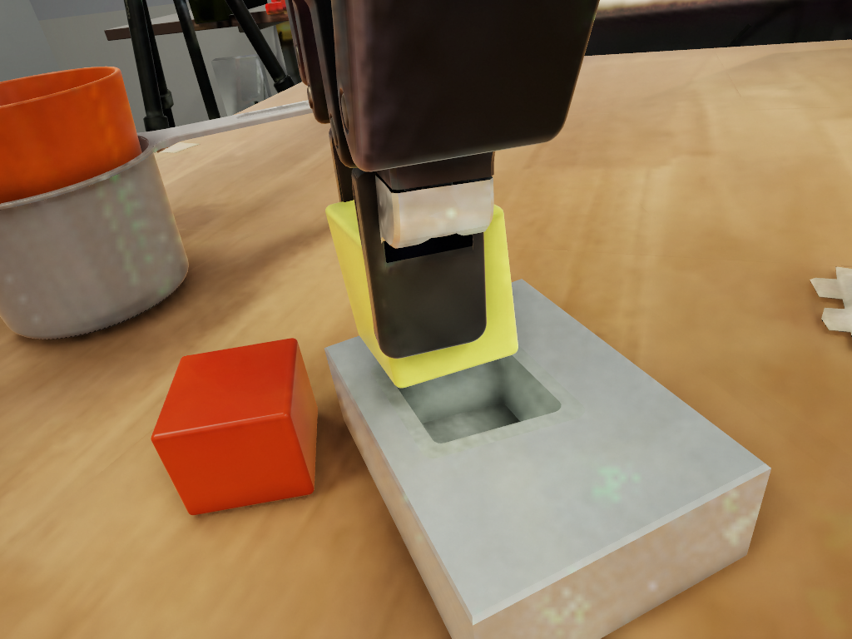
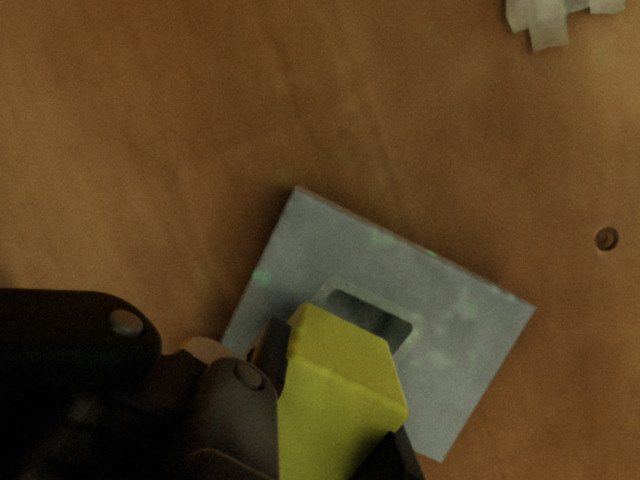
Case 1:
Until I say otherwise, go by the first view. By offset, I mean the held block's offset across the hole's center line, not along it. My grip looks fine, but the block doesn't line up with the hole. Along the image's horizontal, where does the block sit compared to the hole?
To the left of it.
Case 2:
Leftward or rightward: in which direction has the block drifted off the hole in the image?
Leftward
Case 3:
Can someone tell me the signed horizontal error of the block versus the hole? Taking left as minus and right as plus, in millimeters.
-7.1 mm
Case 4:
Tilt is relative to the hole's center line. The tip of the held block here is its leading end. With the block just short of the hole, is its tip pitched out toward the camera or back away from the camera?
Out toward the camera
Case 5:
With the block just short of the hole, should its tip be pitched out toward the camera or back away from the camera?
Back away from the camera
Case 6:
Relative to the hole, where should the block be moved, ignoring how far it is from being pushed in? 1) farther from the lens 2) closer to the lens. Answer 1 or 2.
2
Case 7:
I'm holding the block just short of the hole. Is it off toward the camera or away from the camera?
It's off away from the camera.
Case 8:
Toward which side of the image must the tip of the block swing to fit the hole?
Left
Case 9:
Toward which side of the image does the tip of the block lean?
Right
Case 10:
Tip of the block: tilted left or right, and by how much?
Right by 2°
